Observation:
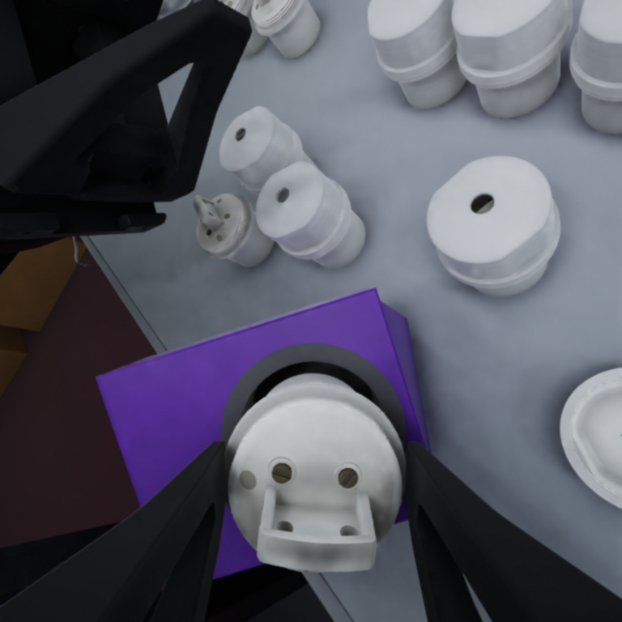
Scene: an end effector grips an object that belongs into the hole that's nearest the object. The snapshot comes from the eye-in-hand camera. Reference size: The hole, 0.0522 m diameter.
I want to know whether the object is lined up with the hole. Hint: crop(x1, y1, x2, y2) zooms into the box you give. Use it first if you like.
crop(150, 260, 490, 600)
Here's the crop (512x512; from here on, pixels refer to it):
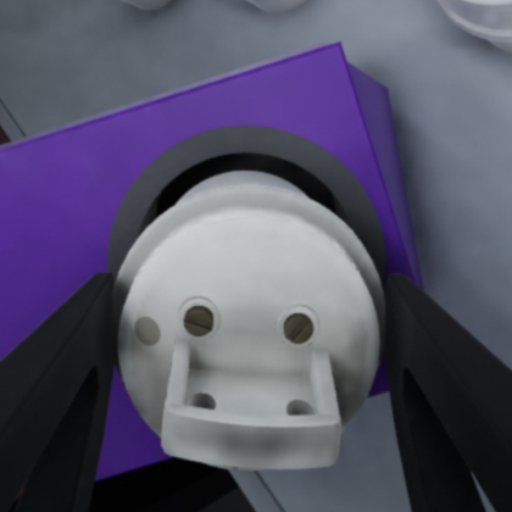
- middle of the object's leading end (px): (244, 254)
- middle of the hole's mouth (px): (246, 263)
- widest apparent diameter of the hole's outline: 223 px
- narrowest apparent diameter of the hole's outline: 218 px
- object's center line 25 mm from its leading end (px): (247, 304)
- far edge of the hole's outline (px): (245, 372)
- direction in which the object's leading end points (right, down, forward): [-0.01, -0.07, 1.00]
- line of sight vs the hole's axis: 20.4°
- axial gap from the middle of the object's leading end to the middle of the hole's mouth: 1 mm
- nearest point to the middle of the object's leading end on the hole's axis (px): (246, 265)
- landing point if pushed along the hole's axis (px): (244, 252)
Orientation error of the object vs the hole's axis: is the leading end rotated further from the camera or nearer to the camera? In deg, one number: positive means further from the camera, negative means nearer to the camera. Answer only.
-1.4
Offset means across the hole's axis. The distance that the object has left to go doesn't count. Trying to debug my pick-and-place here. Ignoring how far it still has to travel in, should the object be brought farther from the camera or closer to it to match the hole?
Farther
